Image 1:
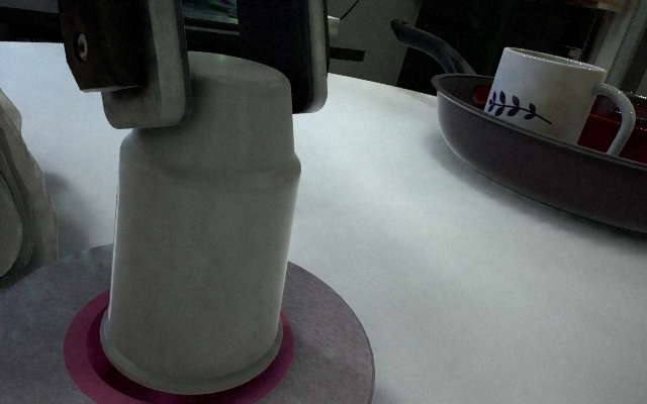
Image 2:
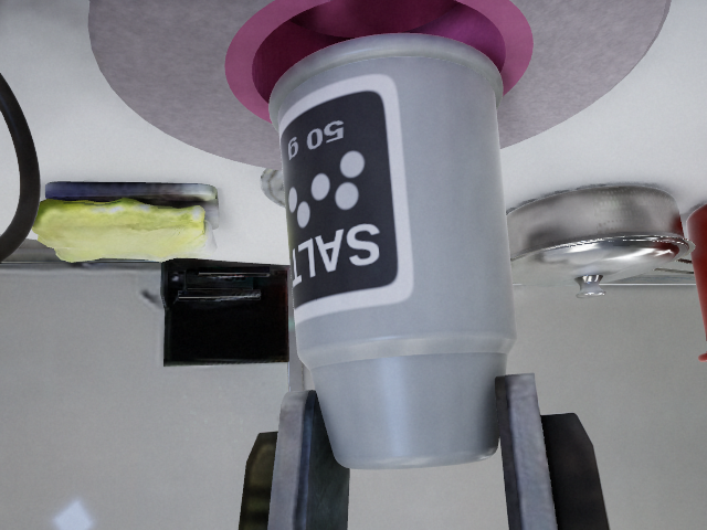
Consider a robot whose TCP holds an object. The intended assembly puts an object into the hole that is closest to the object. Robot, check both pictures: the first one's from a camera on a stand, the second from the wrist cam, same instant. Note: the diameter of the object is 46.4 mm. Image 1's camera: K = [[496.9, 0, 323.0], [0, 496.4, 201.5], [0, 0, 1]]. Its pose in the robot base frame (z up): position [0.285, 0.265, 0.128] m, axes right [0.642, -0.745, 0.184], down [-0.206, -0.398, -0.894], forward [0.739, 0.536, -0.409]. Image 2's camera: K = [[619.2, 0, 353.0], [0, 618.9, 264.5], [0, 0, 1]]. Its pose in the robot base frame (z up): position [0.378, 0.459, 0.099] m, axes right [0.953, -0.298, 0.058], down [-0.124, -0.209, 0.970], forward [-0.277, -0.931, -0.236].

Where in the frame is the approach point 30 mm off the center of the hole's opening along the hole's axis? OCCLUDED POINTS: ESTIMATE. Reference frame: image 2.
(388, 219)
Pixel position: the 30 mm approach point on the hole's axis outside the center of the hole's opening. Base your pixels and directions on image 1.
(194, 238)
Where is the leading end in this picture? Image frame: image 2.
(384, 96)
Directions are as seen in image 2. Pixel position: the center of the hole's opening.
(378, 75)
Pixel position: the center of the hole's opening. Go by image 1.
(186, 333)
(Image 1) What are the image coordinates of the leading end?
(195, 331)
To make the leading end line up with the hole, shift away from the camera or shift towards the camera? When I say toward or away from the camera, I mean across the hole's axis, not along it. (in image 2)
Towards
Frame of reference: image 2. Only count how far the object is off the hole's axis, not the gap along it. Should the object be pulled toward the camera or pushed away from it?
pulled
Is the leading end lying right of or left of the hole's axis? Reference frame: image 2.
Right
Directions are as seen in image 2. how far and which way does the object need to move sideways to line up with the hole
1 mm left
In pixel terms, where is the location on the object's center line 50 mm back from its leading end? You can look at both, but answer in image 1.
(214, 156)
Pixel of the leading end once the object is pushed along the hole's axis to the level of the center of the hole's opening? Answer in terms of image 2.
(383, 83)
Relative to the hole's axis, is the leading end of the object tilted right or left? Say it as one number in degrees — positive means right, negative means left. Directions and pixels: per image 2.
-1
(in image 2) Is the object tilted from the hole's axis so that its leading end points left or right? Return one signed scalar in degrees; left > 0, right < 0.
1
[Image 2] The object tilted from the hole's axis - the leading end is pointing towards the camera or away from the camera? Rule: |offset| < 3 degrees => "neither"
neither
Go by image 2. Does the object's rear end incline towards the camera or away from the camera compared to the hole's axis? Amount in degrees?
0 degrees
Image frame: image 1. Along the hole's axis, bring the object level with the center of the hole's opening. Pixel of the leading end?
(194, 339)
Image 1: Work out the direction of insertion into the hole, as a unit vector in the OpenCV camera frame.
[-0.18, 0.89, 0.41]
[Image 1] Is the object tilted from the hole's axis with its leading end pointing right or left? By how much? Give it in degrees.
Left, 1 degree
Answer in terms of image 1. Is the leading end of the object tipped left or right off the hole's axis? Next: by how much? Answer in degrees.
Left, 1 degree
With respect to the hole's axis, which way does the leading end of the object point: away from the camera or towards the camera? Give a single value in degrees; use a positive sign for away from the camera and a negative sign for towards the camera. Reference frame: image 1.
0
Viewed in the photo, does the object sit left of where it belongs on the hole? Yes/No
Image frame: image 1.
No
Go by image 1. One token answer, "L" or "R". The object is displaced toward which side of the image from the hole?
R
